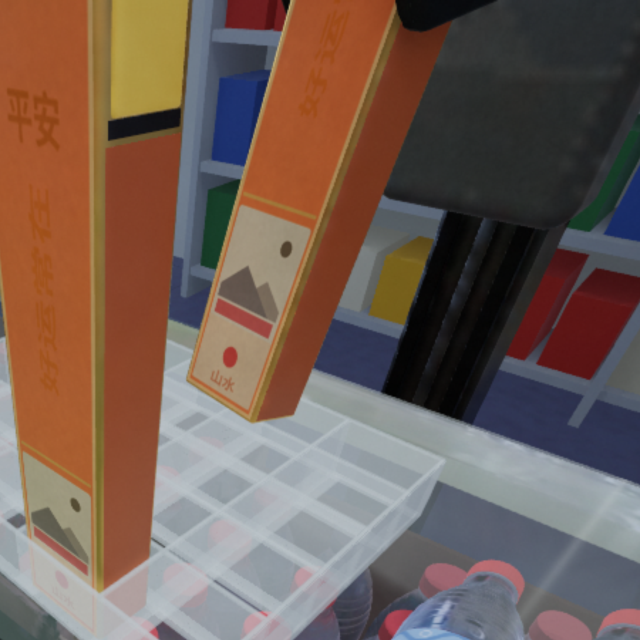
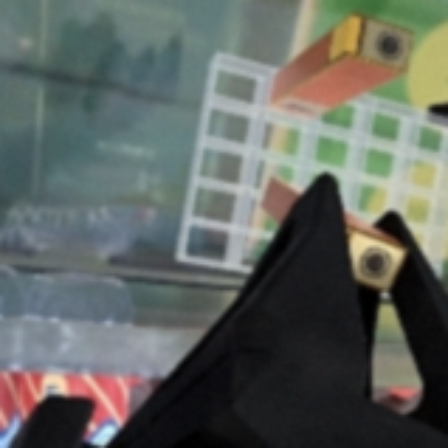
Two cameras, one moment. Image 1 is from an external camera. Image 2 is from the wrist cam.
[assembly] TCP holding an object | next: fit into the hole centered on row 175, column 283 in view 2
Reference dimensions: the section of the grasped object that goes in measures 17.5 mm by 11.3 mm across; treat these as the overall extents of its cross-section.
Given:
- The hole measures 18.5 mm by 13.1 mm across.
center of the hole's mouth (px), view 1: [201, 468]
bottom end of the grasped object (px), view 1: [237, 399]
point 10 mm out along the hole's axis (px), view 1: [207, 420]
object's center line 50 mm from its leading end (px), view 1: [358, 42]
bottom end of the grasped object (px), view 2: [288, 200]
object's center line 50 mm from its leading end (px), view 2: [328, 230]
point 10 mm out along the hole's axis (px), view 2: [291, 173]
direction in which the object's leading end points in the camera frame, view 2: [-0.25, -0.26, 0.93]
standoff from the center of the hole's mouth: 10.1 mm
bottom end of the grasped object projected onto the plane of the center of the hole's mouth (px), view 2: [280, 201]
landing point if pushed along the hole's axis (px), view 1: [229, 447]
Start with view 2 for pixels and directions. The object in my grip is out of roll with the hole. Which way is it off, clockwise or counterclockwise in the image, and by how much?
Clockwise, by 9°.
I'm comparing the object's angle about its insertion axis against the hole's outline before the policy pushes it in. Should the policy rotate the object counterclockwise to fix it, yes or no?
Yes.
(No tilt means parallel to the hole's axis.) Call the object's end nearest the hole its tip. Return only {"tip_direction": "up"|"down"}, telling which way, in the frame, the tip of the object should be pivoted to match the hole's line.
{"tip_direction": "down"}
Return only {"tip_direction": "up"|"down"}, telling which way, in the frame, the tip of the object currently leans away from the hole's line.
{"tip_direction": "up"}
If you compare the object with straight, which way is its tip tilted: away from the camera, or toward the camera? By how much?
Away from the camera, 7 degrees
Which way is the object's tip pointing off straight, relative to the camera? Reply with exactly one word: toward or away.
away
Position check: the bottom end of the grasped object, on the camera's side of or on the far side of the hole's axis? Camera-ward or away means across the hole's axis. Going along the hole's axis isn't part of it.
camera's side
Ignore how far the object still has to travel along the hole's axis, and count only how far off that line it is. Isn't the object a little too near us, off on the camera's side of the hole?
Yes
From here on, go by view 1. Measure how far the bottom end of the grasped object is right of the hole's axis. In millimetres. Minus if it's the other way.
4.5
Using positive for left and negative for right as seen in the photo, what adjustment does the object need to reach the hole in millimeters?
+4.5 mm
